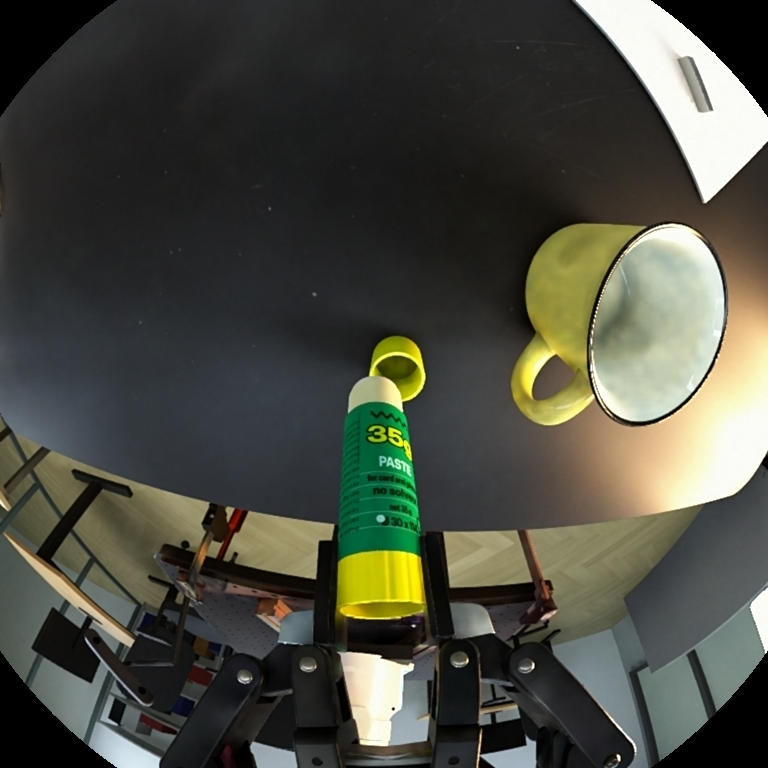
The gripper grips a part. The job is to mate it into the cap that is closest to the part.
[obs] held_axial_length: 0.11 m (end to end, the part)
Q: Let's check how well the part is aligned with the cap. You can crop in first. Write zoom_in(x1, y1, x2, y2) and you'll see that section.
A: zoom_in(260, 300, 510, 550)
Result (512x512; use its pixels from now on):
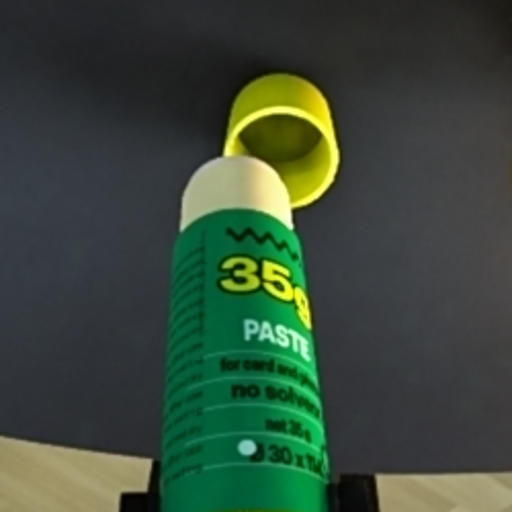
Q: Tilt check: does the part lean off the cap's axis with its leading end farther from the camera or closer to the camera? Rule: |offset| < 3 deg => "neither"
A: closer
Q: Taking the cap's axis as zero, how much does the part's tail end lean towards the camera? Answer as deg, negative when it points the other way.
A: -10
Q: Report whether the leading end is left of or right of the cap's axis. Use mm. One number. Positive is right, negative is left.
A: -11.6
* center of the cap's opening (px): (280, 159)
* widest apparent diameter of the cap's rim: 103 px
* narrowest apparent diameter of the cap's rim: 91 px
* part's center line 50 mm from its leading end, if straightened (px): (221, 315)
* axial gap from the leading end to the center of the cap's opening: 8.8 mm
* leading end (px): (235, 192)
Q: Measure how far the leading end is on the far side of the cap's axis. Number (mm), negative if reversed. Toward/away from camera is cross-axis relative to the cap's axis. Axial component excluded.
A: 5.7
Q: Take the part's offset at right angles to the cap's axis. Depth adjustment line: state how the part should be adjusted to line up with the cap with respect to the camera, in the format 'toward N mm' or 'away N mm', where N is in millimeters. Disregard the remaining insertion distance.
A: toward 5.7 mm
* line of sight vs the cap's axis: 26 deg
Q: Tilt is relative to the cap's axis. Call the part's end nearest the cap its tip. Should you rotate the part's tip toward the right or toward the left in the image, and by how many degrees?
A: Toward the right, 4°
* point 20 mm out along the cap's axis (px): (281, 196)
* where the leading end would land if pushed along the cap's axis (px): (236, 176)
